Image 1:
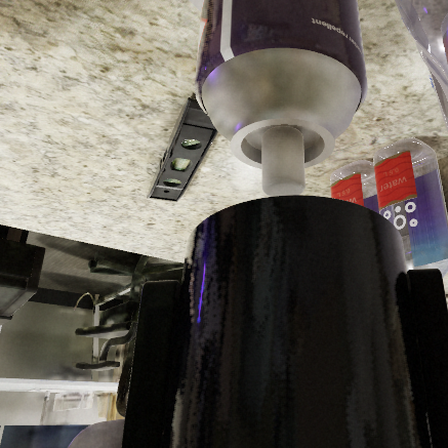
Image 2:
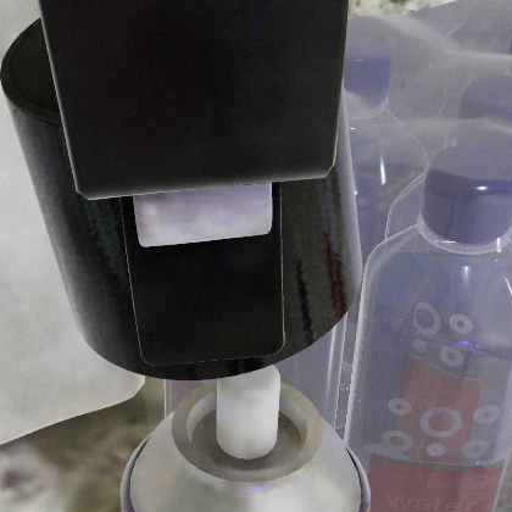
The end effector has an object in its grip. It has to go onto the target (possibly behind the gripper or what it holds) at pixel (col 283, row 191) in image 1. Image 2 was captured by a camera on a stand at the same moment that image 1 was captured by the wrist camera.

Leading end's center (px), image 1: x=295, y=255
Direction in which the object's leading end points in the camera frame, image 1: [-0.02, -0.78, 0.63]
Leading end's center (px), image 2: x=215, y=279
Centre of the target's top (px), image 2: x=248, y=373
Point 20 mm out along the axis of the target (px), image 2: x=251, y=289
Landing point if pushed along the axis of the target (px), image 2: x=214, y=364
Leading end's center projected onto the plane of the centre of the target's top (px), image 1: x=293, y=180
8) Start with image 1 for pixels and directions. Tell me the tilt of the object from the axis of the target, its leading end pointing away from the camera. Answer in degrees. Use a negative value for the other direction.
9.6
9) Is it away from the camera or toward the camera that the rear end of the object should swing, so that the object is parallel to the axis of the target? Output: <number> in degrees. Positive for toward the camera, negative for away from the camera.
-9.6
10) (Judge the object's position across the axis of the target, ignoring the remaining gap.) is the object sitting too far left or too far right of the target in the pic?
too far right
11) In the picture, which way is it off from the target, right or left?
right
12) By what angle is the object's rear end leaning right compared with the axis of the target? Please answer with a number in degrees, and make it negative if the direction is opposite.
-1.1
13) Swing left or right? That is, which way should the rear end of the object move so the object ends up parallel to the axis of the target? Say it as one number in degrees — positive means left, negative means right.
-1.1
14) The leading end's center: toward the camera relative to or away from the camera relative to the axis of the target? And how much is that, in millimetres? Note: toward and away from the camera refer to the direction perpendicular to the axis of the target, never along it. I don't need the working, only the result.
Toward, 6.4 mm
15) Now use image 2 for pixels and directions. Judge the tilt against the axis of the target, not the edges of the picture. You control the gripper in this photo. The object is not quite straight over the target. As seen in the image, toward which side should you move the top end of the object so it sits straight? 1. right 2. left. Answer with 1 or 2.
1
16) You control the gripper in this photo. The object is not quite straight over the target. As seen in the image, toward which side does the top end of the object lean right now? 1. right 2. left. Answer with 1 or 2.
2
